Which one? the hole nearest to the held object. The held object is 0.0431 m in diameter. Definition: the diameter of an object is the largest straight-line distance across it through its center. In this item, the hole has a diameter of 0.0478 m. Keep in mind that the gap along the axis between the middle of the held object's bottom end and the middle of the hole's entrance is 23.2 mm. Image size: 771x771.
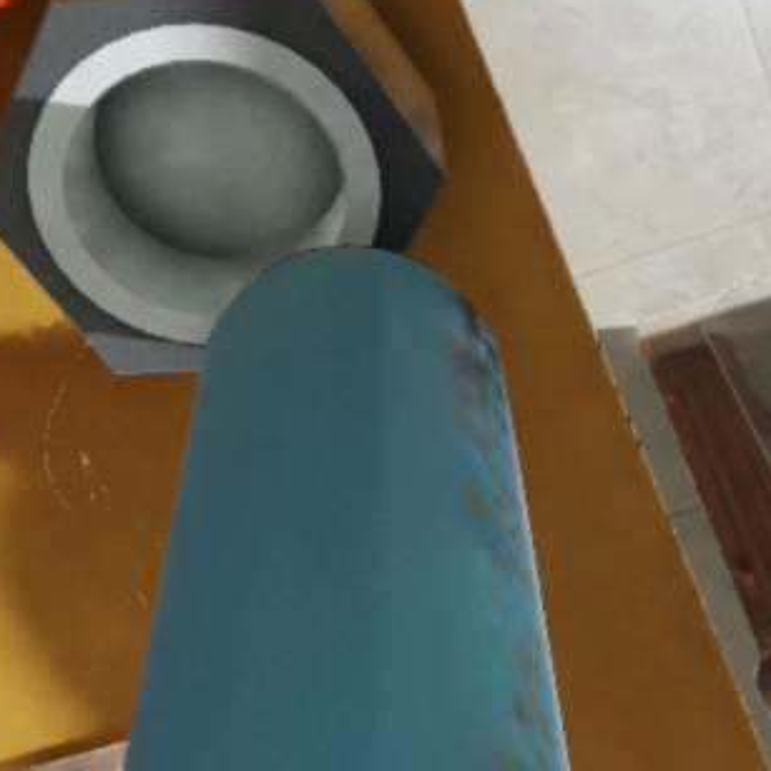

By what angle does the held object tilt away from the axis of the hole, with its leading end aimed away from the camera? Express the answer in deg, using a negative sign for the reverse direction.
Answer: -6
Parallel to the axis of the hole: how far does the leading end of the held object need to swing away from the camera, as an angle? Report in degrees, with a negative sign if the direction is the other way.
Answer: +6
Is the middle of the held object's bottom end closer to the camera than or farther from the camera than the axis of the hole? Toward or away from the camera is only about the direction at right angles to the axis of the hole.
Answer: Farther
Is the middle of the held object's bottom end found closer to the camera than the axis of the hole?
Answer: No
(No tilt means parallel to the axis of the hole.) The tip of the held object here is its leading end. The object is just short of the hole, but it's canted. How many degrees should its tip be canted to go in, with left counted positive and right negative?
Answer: -2°
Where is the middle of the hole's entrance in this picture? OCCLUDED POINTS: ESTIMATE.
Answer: (203, 193)
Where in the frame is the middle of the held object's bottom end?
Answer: (351, 348)
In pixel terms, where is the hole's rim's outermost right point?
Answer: (342, 220)
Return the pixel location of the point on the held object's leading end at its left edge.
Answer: (222, 327)
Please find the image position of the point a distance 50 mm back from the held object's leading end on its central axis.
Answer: (345, 686)
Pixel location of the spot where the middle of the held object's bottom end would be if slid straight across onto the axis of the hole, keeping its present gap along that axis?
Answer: (176, 266)
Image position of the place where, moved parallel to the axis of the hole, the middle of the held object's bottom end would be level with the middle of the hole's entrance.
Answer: (354, 266)
